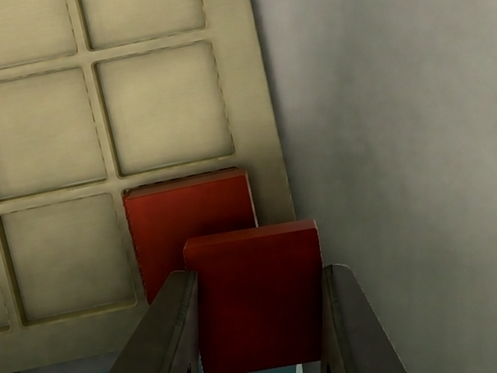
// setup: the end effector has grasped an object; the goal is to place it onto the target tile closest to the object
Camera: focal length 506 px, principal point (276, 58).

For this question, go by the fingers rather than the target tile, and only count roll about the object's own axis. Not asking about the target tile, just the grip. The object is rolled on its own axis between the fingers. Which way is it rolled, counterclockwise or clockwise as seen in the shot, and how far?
Counterclockwise, 9°
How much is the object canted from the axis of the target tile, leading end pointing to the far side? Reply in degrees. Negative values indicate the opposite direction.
1
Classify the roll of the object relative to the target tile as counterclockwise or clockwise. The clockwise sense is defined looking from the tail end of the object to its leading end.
clockwise
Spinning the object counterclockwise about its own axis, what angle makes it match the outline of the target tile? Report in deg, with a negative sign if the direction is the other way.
3
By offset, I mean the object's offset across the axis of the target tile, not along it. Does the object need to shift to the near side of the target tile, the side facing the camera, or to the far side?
near
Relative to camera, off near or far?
Far
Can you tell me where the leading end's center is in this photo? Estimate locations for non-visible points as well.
(260, 290)
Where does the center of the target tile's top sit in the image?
(198, 245)
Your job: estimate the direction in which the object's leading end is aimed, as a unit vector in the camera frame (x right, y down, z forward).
[-0.02, -0.04, 1.00]
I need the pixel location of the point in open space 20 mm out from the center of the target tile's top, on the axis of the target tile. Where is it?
(183, 297)
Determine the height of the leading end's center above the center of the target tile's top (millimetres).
6.5
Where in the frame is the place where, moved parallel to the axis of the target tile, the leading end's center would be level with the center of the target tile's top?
(260, 274)
